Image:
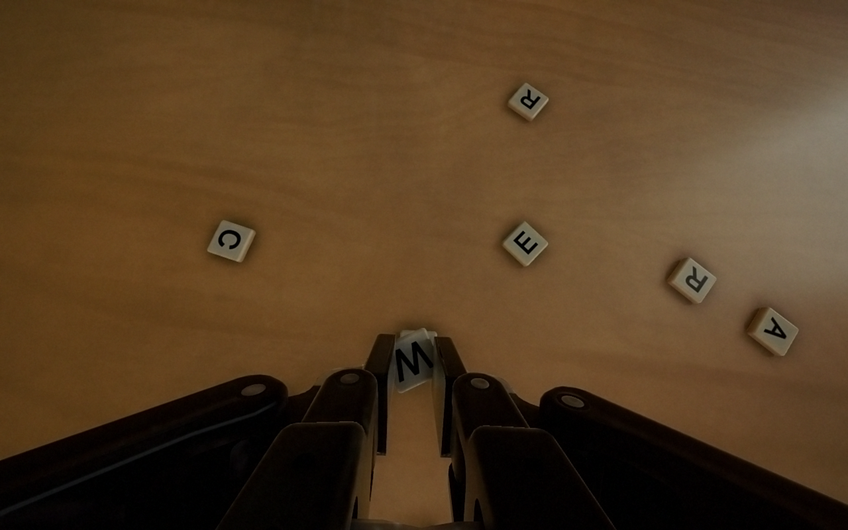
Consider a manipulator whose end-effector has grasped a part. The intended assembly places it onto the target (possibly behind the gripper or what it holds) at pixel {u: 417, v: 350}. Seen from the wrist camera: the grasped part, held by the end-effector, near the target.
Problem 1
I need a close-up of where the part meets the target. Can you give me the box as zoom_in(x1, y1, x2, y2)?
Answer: zoom_in(360, 320, 460, 420)
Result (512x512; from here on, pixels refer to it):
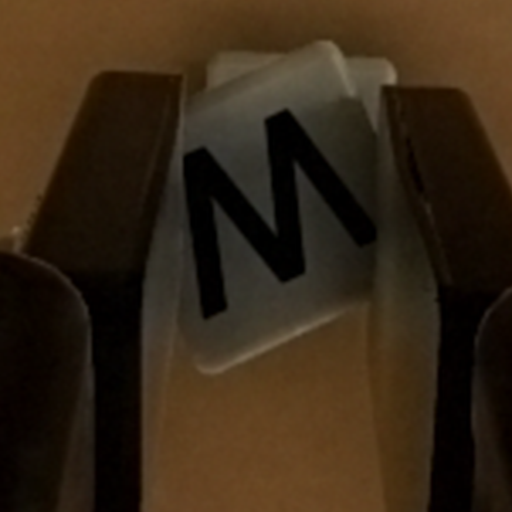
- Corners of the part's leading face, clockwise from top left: [108, 133], [331, 34], [429, 264], [201, 371]
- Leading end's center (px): [268, 198]
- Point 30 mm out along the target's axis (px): [300, 192]
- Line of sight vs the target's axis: 5°
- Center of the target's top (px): [298, 153]
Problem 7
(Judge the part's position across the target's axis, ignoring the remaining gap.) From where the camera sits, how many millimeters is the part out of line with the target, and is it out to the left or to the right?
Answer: 2 mm, to the left
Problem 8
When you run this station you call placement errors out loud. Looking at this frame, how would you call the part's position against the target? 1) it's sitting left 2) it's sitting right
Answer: 1
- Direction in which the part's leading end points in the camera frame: [-0.05, 0.21, 0.98]
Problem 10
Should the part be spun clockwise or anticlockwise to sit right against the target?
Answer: clockwise
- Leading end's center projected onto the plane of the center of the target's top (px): [272, 157]
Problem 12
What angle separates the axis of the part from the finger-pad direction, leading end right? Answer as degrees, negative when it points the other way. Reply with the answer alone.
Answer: 0
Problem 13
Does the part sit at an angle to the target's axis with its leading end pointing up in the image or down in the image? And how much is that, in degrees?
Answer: 1° down
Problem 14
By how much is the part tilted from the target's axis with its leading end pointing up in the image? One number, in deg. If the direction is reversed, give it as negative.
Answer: -1
